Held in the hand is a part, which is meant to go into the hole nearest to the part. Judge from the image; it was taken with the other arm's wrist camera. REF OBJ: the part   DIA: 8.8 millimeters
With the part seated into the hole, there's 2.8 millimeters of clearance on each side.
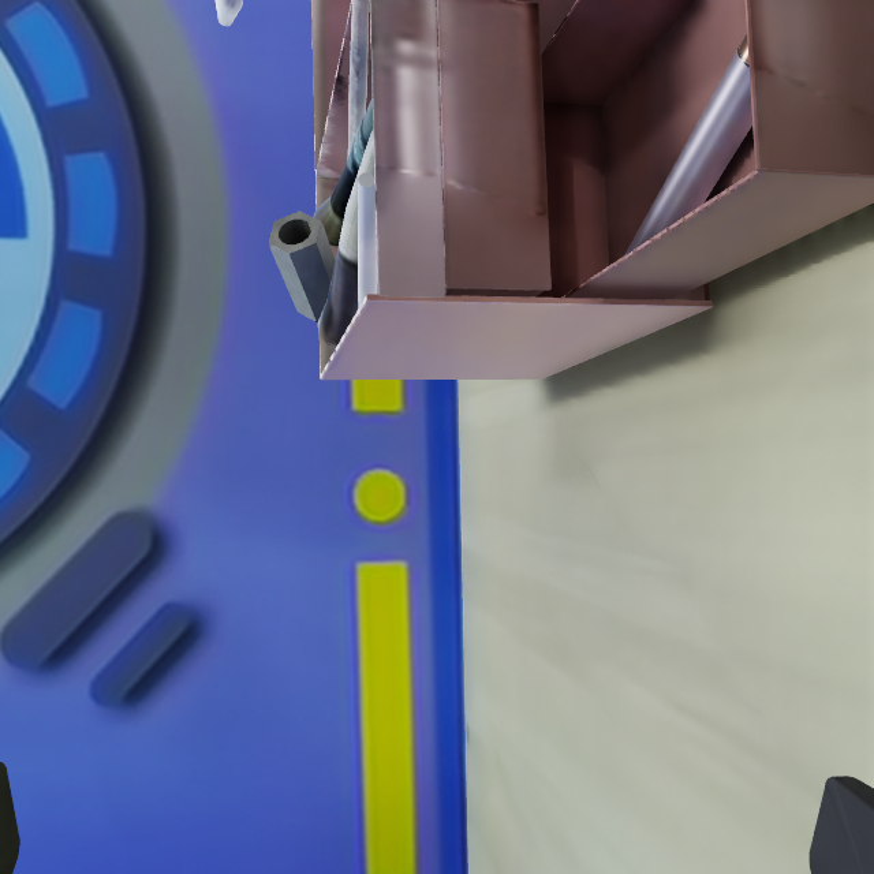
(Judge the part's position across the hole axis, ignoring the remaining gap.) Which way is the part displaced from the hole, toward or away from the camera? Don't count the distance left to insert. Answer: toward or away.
away

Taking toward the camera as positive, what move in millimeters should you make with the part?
1.7 mm

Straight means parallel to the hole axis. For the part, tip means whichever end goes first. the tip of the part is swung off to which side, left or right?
left

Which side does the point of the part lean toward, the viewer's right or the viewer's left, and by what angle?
The viewer's left, 28°

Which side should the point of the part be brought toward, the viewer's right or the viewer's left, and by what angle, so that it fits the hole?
The viewer's right, 28°

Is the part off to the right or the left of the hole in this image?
The right
